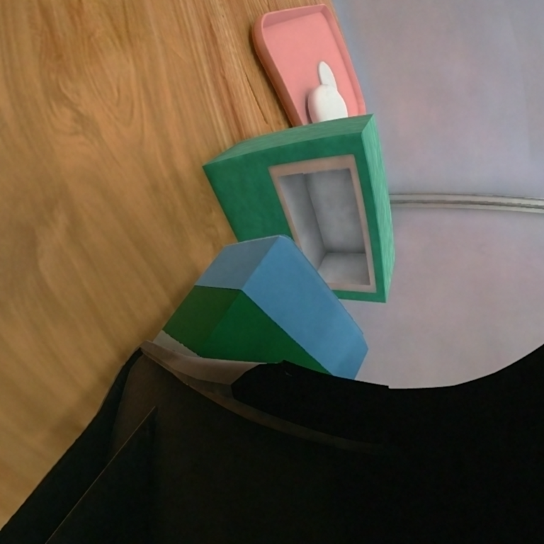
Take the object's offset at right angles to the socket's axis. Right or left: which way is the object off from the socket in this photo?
It's off to the right.

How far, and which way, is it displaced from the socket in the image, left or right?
2.7 mm right

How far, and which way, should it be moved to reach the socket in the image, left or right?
2.7 mm left

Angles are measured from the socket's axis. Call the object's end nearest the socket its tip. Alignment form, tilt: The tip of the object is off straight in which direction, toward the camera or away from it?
The tip is off straight by 13° toward the camera.

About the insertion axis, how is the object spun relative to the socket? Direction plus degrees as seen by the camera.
CCW 16°

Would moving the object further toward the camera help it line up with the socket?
No

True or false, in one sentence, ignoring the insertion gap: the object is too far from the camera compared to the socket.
False, it is not too far from the camera.

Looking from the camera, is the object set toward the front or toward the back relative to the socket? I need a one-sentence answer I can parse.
It is set toward the front.

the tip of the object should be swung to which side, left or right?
left

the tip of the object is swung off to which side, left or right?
right

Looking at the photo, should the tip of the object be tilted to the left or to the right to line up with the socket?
To the left.
